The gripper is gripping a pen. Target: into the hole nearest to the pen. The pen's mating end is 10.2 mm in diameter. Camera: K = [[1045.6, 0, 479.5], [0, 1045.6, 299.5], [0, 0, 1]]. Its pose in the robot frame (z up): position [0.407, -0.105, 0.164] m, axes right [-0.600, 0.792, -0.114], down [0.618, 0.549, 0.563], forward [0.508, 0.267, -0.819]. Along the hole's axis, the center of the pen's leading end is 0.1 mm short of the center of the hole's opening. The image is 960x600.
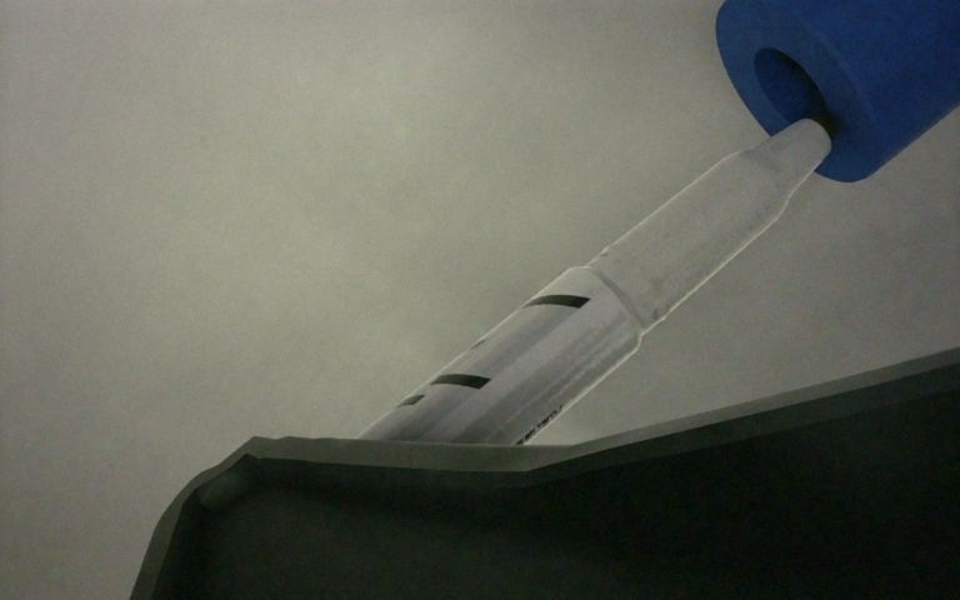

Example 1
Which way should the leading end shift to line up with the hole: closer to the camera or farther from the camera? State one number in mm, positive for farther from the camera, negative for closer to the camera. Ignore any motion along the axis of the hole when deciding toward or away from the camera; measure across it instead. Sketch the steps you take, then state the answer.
Leading end at (831, 122), hole at (790, 92)
Gap along the axis ≈ 0.1 mm
Pushed straight in, it lands at (832, 122)
Its miss has a component of 13.4 px closer to the camera
Scale that way ≈ 4.3 px/mm
Offset = 13.4 / 4.3 = 3.1 mm
Final answer: 3.1
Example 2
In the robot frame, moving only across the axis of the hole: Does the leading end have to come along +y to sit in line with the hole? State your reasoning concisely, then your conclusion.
Move down in the image ≈ -5.1 mm, along [0.10, 0.91, 0.41]
Move farther from the camera ≈ 3.1 mm, along [0.59, 0.28, -0.76]
y: -5.1 × 0.91 + 3.1 × 0.28 = -3.8 mm
Final answer: no
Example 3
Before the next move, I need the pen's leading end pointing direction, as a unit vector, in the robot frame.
[-0.71, 0.34, -0.62]
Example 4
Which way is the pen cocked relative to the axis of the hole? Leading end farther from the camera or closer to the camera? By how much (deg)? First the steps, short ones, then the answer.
If it were straight, the pen would be seen about 65° from end-on
It's seen about 56° from end-on
Its tail end leans 65 - 56 = 9° closer to the camera, so its leading end points farther from the camera
Final answer: 9 degrees farther
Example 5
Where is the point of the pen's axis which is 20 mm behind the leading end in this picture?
(691, 236)
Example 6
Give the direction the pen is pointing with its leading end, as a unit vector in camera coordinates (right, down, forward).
[0.76, -0.60, 0.23]
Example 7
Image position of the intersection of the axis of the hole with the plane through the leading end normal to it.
(790, 92)
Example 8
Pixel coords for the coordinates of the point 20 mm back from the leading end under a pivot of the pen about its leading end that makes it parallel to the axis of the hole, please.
(681, 239)
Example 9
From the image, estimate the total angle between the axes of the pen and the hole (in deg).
9
